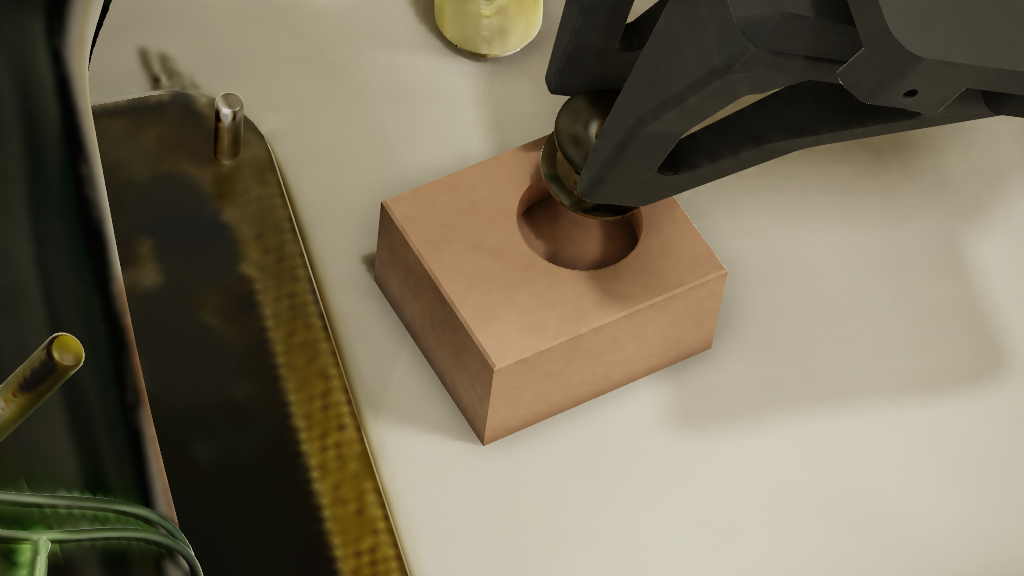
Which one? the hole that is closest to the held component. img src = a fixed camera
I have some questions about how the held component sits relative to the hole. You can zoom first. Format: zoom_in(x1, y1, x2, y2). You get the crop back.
zoom_in(490, 50, 770, 330)
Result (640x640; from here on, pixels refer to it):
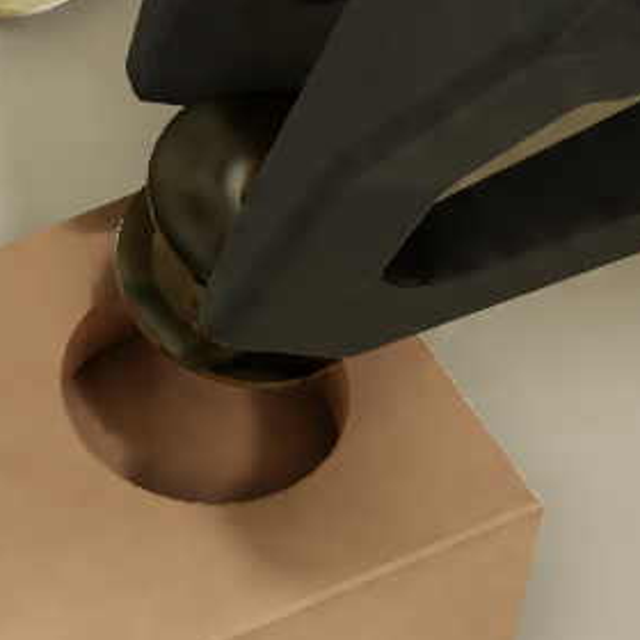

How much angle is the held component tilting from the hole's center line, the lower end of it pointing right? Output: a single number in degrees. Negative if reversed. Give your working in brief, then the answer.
Lower end at [243, 274]
10 mm back along its center line: [274, 206]
If it were straight, that would be at [256, 194]
The difference has a component of 20.2 px right
At about 13.18 px/mm, that's 20.2 / 13.18 = 1.5 mm
Its top leans asin(1.5 / 10) = 9° that way, so its lower end points left
Final answer: -9

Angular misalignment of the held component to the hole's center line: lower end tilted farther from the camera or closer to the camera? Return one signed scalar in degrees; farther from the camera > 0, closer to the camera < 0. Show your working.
If it were straight, the held component would be seen about 38° from end-on
It's seen about 34° from end-on
Its top leans 38 - 34 = 4° closer to the camera, so its lower end points farther from the camera
Final answer: +4

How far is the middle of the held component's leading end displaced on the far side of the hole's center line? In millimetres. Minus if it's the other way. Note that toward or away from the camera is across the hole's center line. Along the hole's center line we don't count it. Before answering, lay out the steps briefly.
Lower end at [243, 274], hole at [205, 386]
Gap along the axis ≈ 9.2 mm
Pushed straight in, it lands at [231, 346]
Its miss has a component of 43.3 px farther from the camera
Scale that way ≈ 10.25 px/mm
Offset = 43.3 / 10.25 = 4.2 mm
Final answer: +4.2
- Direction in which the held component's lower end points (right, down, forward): [-0.22, 0.49, 0.84]
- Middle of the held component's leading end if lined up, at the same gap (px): [217, 314]
